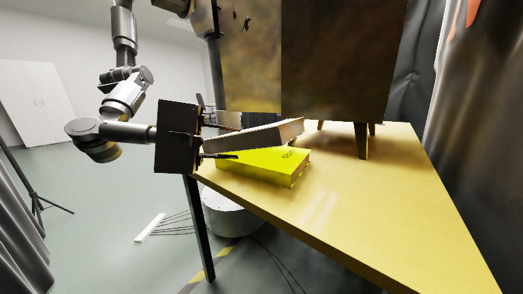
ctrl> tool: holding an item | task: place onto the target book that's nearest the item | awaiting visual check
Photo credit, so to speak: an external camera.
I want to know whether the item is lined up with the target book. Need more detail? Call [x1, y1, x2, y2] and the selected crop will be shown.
[150, 70, 360, 280]
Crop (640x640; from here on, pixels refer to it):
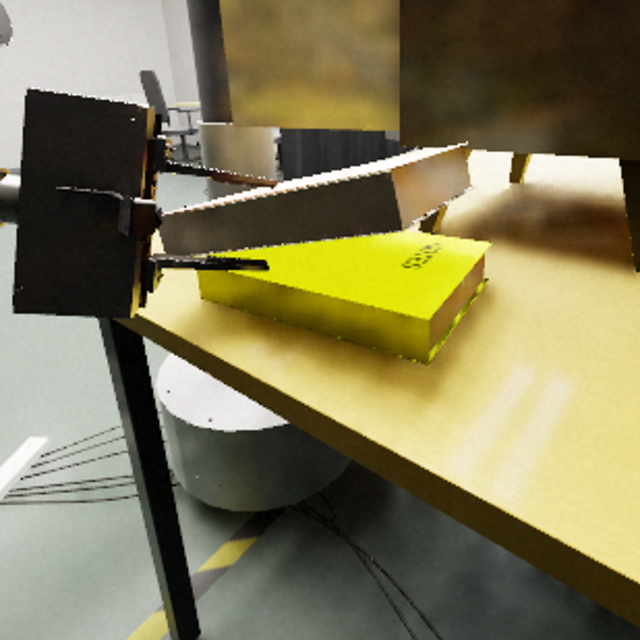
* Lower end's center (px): (323, 222)
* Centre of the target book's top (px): (345, 252)
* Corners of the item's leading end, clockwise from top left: (166, 259), (281, 217), (478, 186), (403, 232)
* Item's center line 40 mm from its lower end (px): (313, 179)
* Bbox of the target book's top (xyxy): [194, 215, 491, 317]
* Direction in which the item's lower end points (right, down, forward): [0.22, 0.96, 0.16]
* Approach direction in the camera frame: [0.04, 0.95, 0.32]
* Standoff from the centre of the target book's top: 38 mm
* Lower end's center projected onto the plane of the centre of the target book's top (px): (325, 261)
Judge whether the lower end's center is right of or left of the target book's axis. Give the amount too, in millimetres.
Left, 20 mm
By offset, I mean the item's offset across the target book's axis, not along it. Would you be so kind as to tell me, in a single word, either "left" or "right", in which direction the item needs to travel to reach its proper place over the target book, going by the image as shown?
right
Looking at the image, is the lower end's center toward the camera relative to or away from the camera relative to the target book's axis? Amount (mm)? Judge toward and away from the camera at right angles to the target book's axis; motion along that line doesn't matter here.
Hard to tell from this view: somewhere between 34 mm toward and 10 mm toward. I'd look again from closer, or from another side.
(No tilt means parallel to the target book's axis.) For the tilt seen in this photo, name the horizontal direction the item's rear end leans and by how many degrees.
Left, 10.6°
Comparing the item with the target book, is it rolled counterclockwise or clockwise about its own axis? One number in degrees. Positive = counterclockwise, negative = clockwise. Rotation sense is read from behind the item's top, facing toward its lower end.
0.5
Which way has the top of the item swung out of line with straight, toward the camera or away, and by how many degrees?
Away from the camera, 9.4°
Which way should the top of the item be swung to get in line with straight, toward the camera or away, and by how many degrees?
Toward the camera, 9.4°
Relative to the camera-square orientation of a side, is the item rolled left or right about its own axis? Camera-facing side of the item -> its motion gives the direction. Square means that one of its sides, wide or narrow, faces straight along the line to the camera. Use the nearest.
Left
